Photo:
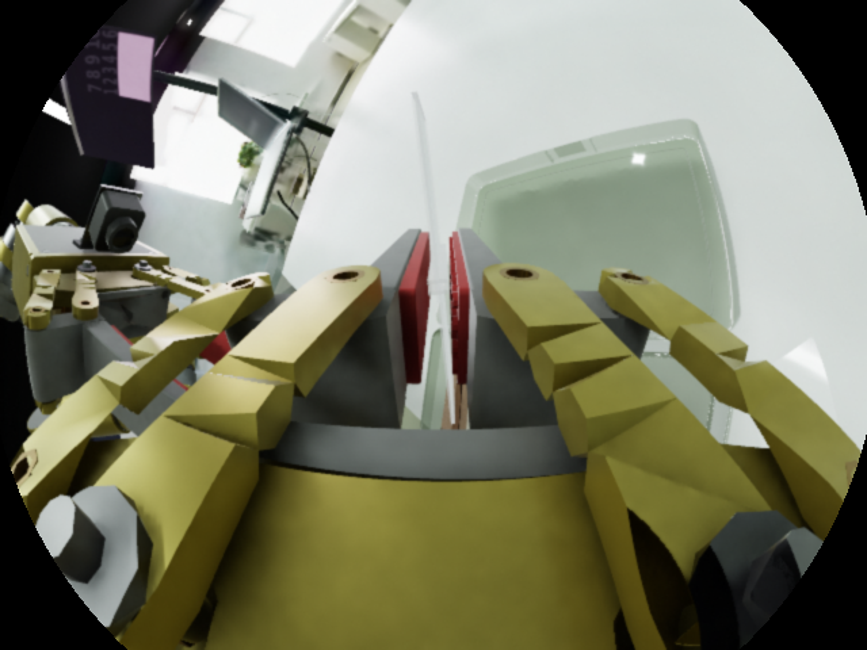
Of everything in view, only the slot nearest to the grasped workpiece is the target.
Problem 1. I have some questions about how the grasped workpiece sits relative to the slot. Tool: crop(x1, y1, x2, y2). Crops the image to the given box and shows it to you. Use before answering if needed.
crop(230, 70, 710, 550)
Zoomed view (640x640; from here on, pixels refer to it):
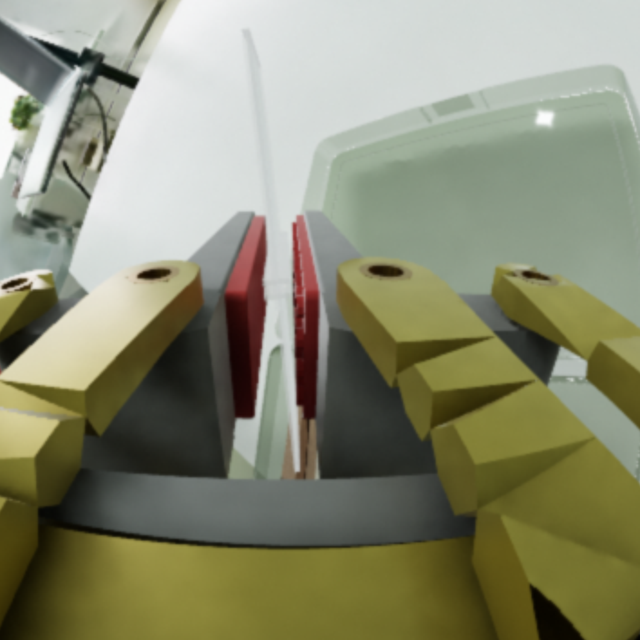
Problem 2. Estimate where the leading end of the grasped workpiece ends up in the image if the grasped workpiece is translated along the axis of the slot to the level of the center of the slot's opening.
(296, 425)
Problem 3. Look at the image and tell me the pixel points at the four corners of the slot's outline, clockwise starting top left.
(304, 387), (312, 387), (305, 481), (295, 481)
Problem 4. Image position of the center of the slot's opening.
(304, 428)
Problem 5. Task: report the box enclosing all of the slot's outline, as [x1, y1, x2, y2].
[295, 387, 312, 481]
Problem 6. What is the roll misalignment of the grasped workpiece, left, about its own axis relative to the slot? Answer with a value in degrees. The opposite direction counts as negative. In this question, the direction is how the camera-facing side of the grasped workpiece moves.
-5
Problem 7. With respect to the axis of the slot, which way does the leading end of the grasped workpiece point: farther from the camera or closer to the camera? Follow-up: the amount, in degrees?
farther, 1 deg
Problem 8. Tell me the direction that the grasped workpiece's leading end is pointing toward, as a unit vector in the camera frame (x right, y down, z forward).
[0.11, 0.88, 0.46]
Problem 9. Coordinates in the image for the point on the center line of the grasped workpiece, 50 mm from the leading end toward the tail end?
(280, 278)
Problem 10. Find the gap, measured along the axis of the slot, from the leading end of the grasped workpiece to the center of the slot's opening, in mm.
1.4 mm
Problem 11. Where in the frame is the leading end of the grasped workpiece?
(296, 422)
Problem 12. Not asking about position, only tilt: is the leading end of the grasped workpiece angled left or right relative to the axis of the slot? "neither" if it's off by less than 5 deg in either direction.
neither
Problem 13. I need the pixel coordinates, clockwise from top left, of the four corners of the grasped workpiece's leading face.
(292, 383), (296, 382), (300, 474), (294, 474)
